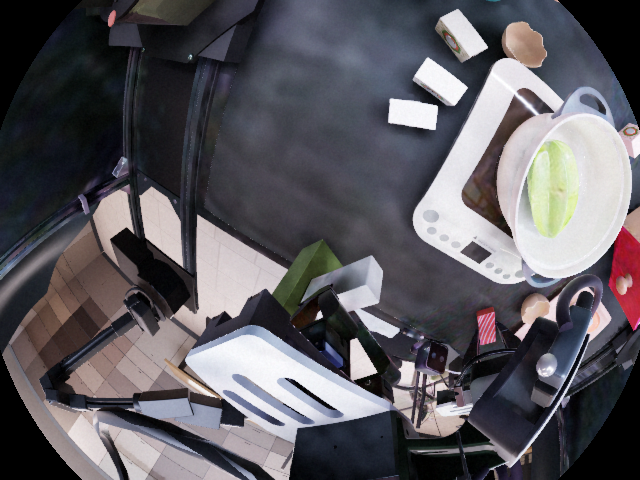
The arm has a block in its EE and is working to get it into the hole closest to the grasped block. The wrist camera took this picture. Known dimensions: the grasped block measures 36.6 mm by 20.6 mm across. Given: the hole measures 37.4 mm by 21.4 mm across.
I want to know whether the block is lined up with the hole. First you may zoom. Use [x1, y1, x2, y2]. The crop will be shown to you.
[270, 230, 410, 370]
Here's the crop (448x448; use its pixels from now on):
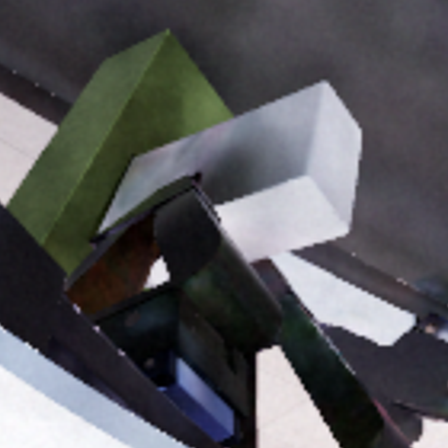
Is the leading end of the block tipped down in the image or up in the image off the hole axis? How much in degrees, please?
down, 1 deg
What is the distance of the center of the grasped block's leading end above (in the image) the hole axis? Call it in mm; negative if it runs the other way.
-1
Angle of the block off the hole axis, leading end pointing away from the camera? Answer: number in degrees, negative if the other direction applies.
-1
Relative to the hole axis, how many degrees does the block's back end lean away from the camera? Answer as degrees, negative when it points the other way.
+1
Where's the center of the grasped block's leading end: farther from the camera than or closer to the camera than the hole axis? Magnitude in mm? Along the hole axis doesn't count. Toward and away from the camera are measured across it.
closer, 2 mm
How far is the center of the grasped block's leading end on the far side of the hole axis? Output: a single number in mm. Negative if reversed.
-2
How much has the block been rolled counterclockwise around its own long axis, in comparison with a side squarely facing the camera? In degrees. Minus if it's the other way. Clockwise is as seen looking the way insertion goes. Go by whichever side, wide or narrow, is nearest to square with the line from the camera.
+36
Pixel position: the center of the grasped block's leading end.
[133, 222]
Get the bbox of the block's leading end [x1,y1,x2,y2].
[89, 157, 170, 291]
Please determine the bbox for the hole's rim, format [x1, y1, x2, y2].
[86, 152, 173, 288]
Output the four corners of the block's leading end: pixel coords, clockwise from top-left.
[131, 157], [170, 202], [135, 291], [89, 245]
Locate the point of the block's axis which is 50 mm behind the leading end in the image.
[276, 175]
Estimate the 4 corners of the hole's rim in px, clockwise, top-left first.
[133, 152], [173, 200], [132, 288], [86, 239]
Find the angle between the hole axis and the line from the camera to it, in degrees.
50 deg
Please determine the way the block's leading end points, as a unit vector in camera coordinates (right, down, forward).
[-0.75, 0.39, 0.53]
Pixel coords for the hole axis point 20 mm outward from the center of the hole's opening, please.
[185, 203]
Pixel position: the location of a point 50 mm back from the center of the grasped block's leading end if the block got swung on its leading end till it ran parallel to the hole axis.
[276, 179]
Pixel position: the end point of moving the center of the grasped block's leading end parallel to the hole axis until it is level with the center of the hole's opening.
[130, 223]
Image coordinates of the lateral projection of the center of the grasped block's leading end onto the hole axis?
[135, 217]
